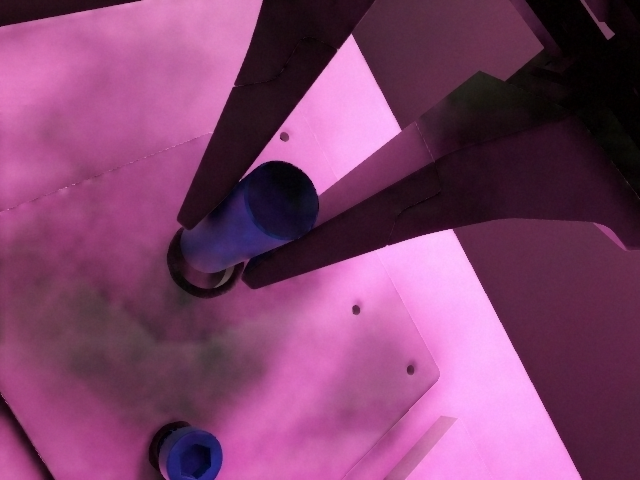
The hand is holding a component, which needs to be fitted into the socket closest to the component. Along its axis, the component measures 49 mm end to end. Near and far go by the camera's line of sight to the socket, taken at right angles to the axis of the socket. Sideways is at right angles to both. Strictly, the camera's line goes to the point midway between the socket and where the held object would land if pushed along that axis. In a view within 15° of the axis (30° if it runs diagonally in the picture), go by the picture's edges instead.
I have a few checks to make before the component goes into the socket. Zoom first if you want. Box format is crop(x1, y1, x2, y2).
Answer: crop(130, 150, 310, 330)
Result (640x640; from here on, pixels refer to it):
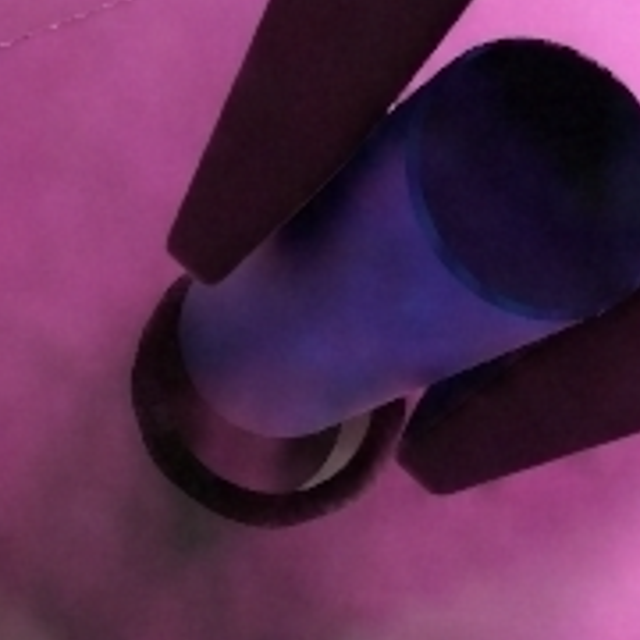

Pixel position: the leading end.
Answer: [279, 337]

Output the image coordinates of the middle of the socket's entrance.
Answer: [275, 385]

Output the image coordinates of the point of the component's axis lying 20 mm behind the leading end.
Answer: [365, 286]

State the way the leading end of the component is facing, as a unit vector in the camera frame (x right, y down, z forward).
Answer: [-0.49, 0.19, 0.85]

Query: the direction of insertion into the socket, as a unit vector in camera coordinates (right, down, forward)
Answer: [-0.51, 0.20, 0.83]

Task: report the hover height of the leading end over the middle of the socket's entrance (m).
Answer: 0.0019

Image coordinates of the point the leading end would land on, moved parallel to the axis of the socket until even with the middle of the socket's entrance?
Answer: [272, 342]

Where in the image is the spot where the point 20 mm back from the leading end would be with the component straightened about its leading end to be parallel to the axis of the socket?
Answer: [371, 282]

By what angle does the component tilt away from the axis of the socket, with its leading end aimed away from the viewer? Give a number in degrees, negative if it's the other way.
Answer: 2

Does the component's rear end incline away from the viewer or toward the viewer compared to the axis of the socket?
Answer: Toward

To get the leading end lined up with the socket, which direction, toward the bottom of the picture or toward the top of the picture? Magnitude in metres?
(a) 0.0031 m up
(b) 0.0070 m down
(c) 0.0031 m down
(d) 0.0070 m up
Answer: c

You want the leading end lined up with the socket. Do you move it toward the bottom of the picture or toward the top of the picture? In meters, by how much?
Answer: 0.0031 m down
